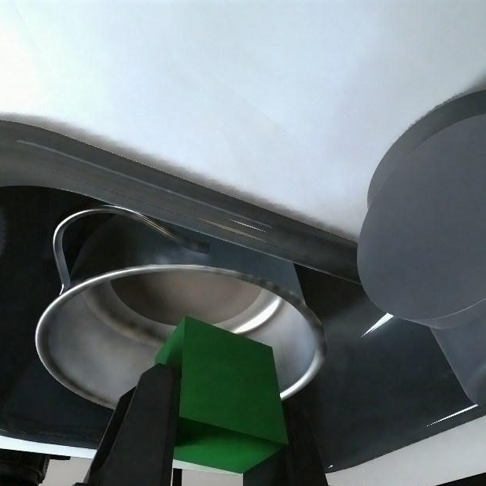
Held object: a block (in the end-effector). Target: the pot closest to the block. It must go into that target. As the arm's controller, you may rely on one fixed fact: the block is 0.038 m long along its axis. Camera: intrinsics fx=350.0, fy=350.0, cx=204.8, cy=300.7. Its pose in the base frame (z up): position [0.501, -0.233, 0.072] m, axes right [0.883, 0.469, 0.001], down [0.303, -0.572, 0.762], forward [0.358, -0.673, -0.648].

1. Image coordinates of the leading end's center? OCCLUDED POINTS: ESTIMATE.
[212, 351]
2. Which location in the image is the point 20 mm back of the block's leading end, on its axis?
[213, 398]
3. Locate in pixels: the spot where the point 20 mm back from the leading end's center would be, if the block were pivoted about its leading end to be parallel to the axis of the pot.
[213, 400]
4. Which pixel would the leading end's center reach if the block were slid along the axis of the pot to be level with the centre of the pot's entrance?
[212, 341]
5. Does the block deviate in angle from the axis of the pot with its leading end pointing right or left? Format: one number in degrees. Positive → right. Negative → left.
0.4
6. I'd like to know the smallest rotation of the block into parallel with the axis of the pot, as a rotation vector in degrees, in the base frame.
[5, 3, 0]
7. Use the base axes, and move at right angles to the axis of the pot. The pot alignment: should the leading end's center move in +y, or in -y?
-y
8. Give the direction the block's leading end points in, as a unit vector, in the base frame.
[0.05, -0.09, -1.00]
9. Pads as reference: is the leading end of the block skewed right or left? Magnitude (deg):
0.1 degrees right
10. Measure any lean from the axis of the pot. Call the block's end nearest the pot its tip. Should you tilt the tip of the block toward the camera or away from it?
toward
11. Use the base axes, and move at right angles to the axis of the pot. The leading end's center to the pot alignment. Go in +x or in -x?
-x
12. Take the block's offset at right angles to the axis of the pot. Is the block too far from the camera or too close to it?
Too close to the camera, by 20 mm.
